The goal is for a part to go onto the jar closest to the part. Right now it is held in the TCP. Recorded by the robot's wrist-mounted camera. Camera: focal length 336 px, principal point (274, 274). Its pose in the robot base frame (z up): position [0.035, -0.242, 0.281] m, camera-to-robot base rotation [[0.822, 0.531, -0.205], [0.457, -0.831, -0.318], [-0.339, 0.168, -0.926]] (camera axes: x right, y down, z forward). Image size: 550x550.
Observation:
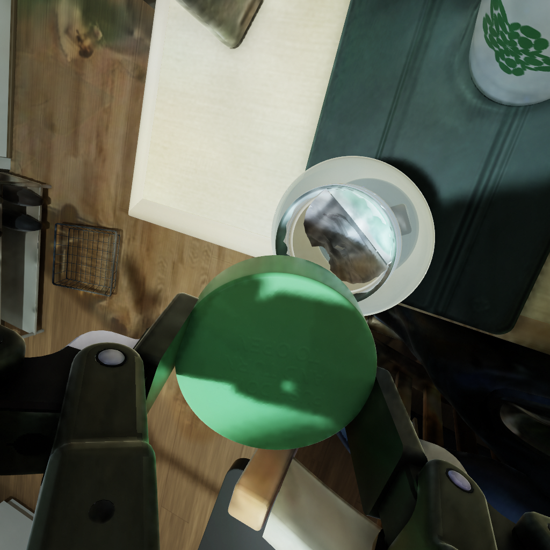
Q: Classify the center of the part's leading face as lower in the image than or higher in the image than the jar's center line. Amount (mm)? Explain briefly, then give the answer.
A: Leading end at (276, 340), jar at (332, 247)
Gap along the axis ≈ 29.9 mm
Pushed straight on, it lands at (299, 315)
Its miss has a component of 70.4 px down in the image
Scale that way ≈ 2.38 px/mm
Offset = 70.4 / 2.38 = 29.6 mm
=> lower, 29.6 mm

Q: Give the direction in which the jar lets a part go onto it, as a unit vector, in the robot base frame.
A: [0.00, 0.00, -1.00]

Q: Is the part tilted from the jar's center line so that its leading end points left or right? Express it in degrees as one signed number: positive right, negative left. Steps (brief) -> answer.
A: Leading end at (276, 340)
10 mm back along its center line: (275, 355)
If it were straight, that would be at (265, 351)
The difference has a component of 9.4 px right
At about 3.01 px/mm, that's 9.4 / 3.01 = 3.1 mm
Its rear end leans asin(3.1 / 10) = 18° that way, so its leading end points left
=> -18

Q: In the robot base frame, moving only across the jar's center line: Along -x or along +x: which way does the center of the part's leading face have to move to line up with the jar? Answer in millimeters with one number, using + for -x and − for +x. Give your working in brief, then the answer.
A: Move right ≈ 12.9 mm, along [0.87, 0.49, 0.00]
Move down in the image ≈ -29.6 mm, along [0.49, -0.87, 0.00]
x: 12.9 × 0.87 + -29.6 × 0.49 = -3.3 mm
=> 3.3

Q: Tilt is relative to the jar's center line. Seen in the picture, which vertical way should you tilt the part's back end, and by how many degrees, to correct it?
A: Up, 7°

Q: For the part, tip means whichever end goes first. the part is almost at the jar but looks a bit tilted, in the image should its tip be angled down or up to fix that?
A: its tip should be angled down.

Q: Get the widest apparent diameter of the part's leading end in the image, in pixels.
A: 176 px

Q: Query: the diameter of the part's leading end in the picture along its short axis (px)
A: 157 px

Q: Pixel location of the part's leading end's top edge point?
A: (276, 254)

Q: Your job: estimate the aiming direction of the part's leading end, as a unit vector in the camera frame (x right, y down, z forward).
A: [0.02, -0.30, 0.95]

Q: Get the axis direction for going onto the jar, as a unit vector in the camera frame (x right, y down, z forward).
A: [0.34, -0.17, 0.93]

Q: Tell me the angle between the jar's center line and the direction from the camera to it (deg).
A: 12°

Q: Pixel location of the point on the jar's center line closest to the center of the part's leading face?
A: (315, 256)
